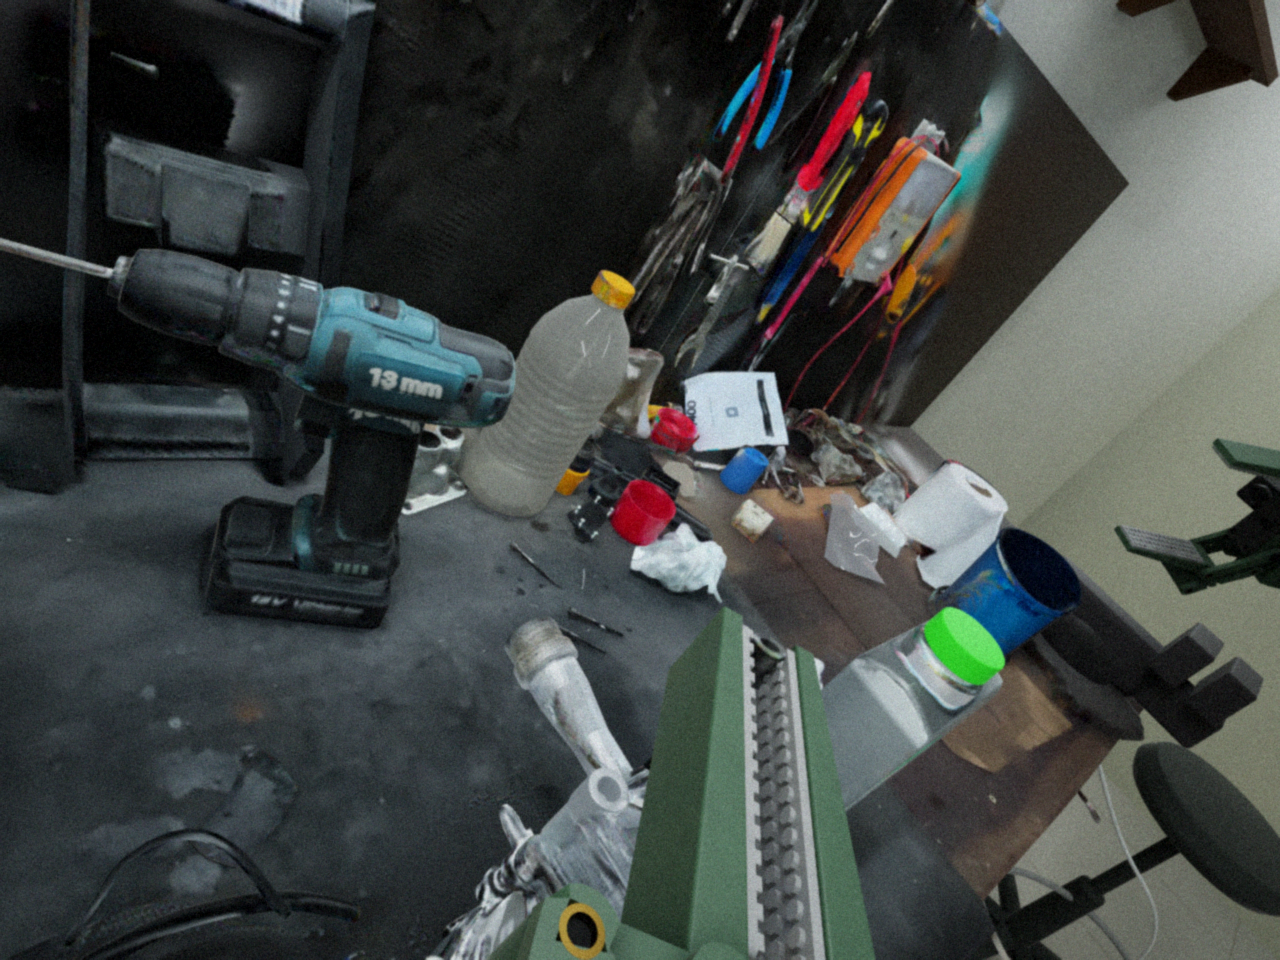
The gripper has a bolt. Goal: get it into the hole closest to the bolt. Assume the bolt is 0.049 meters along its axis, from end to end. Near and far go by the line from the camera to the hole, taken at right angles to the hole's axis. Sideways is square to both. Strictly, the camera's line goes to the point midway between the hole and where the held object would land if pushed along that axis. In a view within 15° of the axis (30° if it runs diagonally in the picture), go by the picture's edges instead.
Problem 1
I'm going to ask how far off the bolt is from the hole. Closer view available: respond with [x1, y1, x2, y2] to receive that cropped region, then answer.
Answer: [580, 730, 690, 840]
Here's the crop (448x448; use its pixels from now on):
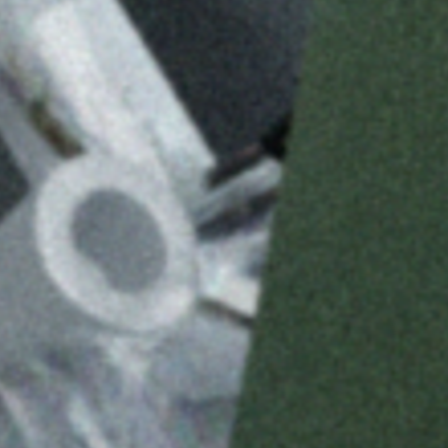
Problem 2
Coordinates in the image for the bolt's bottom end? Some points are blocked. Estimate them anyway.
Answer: (294, 160)
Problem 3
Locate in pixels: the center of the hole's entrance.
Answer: (119, 238)
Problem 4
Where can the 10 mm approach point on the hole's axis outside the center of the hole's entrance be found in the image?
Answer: (198, 154)
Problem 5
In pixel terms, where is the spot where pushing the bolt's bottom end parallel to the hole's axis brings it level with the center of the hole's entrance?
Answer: (195, 262)
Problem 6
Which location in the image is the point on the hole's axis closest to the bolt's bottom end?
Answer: (217, 134)
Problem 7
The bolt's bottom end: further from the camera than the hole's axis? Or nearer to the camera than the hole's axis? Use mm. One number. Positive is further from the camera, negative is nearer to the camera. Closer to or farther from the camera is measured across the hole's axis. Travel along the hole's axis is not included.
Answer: 3.2
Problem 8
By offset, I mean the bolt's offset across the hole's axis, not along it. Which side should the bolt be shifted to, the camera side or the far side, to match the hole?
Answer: The camera side, 3.2 mm.
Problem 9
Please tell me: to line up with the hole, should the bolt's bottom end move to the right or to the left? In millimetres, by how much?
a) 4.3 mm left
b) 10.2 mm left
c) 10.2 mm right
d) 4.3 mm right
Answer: a
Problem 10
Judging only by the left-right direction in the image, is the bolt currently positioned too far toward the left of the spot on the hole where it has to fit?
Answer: No
